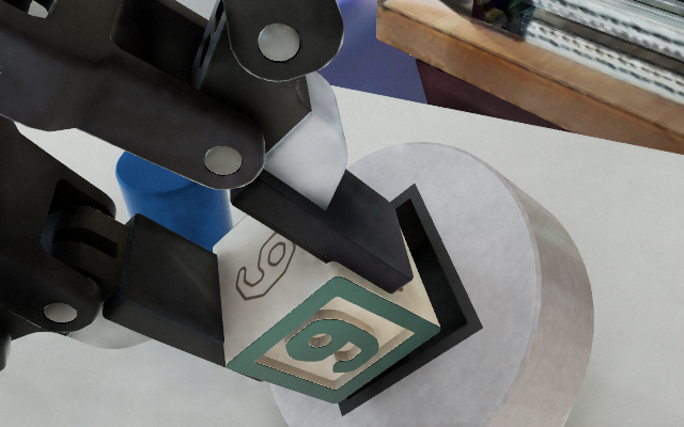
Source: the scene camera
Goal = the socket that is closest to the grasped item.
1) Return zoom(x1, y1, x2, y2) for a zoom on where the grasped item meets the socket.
zoom(240, 57, 610, 427)
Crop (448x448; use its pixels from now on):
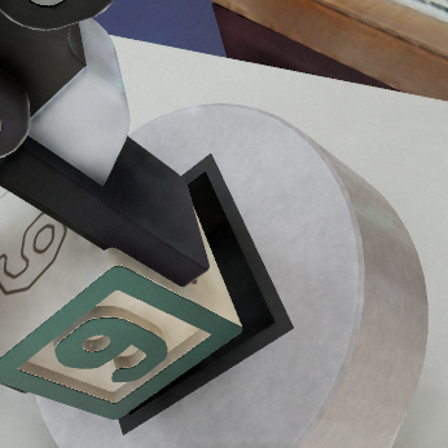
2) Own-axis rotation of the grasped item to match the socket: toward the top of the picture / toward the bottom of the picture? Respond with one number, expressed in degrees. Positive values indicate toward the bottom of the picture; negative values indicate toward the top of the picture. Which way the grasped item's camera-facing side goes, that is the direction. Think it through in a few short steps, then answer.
Across its leading end, its midline runs from (98, 350) to (217, 259)
Matched to the socket, that would run from (98, 347) to (218, 262)
So it's rolled about 2° toward the top of the picture
Answer: 2
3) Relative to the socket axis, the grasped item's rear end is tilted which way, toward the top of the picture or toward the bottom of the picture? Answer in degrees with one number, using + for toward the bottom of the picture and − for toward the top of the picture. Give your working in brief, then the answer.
Leading end at (155, 306)
30 mm back along its center line: (31, 246)
If it were straight, that would be at (36, 265)
The difference has a component of 16.1 px toward the top of the picture
At about 6.49 px/mm, that's 16.1 / 6.49 = 2.5 mm
Its rear end leans asin(2.5 / 30) = 5° that way, so its leading end points toward the bottom of the picture
Answer: -5
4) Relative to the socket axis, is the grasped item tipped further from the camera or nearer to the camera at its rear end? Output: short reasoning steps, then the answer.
If it were straight, the grasped item would be seen about 40° from end-on
It's seen about 46° from end-on
Its rear end leans 46 - 40 = 6° further from the camera, so its leading end points nearer to the camera
Answer: Further
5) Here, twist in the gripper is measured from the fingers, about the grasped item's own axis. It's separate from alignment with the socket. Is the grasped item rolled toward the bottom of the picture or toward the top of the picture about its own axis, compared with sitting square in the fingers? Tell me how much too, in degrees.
Up, 2 degrees
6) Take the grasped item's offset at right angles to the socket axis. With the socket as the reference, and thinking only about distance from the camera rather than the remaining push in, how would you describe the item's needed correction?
Further from the camera
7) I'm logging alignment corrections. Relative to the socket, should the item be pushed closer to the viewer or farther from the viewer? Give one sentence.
It should be pushed farther from the viewer.
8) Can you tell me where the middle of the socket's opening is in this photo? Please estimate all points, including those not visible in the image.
(168, 290)
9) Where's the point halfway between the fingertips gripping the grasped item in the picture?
(108, 289)
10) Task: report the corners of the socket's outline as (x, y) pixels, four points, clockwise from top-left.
(83, 264), (205, 170), (275, 322), (129, 415)
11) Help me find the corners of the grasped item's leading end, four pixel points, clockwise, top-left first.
(83, 287), (193, 199), (246, 329), (115, 421)
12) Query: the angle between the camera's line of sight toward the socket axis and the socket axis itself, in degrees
39 degrees
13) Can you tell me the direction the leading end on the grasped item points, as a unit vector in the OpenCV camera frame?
[0.68, 0.41, 0.62]
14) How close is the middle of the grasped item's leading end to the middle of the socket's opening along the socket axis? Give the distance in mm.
3.9 mm
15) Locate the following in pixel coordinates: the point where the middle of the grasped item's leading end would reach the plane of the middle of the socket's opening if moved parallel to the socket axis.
(168, 311)
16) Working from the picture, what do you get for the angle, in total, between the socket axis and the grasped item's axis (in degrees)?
8 degrees
